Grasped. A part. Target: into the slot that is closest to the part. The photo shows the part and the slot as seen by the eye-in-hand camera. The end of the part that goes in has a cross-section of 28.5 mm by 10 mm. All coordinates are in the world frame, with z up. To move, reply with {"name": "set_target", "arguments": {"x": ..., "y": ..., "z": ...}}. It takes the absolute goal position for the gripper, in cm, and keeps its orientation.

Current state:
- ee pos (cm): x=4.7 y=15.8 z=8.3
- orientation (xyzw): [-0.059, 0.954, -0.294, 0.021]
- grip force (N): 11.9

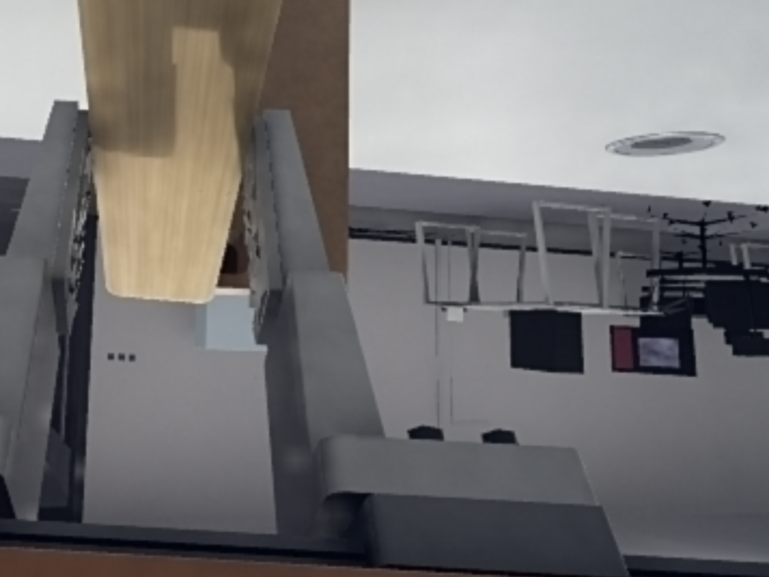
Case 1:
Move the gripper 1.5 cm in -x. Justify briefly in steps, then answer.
Now at x=4.7 y=15.8 z=8.3
Move by x=-1.5 y=0.0 z=0.0
x: 4.7 - 1.5 = 3.2
y: 15.8 + 0.0 = 15.8
z: 8.3 + 0.0 = 8.3
So: {"name": "set_target", "arguments": {"x": 3.2, "y": 15.8, "z": 8.3}}
